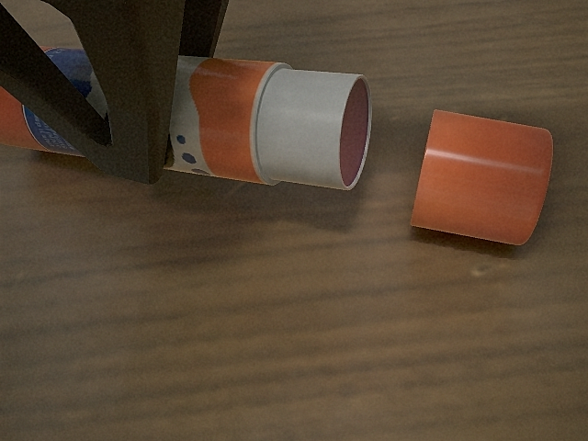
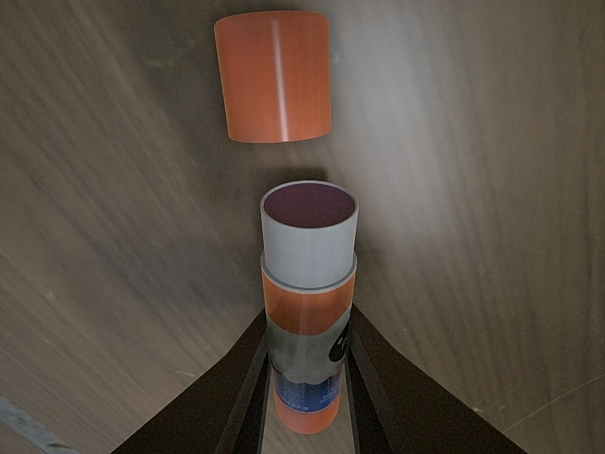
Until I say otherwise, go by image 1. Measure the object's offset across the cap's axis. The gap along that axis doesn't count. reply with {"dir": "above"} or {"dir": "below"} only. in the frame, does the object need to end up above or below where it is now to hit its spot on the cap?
{"dir": "below"}

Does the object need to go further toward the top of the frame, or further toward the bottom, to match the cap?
Further toward the bottom

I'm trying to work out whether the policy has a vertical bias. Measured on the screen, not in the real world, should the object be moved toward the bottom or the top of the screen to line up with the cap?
Bottom

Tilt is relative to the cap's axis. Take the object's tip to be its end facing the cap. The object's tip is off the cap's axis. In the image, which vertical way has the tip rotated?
Up

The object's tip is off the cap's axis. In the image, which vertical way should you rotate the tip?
Down

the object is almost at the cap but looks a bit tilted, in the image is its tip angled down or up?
its tip is angled up.

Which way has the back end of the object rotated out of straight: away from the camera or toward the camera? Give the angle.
Away from the camera, 8°

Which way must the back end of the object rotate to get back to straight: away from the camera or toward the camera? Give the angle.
Toward the camera, 8°

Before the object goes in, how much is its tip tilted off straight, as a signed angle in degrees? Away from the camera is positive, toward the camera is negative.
-8°

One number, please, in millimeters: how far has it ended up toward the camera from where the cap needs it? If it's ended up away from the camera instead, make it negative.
+15.1 mm

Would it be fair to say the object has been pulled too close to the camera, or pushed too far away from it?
pulled
